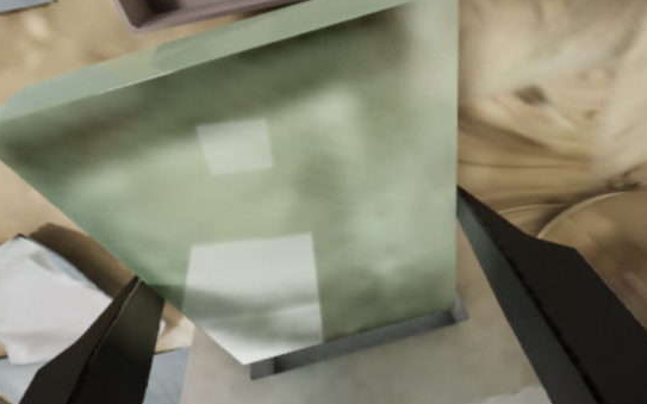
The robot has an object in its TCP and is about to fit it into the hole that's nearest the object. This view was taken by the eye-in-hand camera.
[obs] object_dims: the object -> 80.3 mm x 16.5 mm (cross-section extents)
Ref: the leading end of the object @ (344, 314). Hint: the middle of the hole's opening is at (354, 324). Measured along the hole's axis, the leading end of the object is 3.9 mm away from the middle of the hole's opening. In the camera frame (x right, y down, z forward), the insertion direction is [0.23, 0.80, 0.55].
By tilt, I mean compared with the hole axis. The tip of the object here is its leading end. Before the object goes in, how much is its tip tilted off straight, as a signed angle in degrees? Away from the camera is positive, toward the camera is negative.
+4°
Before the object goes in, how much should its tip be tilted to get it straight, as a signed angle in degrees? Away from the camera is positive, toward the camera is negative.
-4°
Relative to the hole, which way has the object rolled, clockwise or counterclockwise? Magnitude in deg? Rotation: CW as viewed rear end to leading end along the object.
Clockwise, 1°
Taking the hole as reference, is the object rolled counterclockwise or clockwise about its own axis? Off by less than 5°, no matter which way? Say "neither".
neither
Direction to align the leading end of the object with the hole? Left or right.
Right
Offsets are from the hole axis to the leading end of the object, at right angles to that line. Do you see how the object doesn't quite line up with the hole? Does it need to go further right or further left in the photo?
It needs to go further right.
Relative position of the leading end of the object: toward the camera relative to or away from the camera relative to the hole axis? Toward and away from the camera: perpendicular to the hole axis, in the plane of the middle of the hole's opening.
Away
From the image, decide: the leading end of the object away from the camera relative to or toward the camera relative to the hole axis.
Away
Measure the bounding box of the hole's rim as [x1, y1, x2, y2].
[250, 274, 470, 381]
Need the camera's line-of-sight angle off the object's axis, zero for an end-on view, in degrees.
25°
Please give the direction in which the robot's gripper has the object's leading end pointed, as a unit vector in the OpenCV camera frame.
[0.23, 0.76, 0.61]
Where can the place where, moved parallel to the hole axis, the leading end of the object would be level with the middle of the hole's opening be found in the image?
(346, 319)
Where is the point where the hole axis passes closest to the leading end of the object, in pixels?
(353, 319)
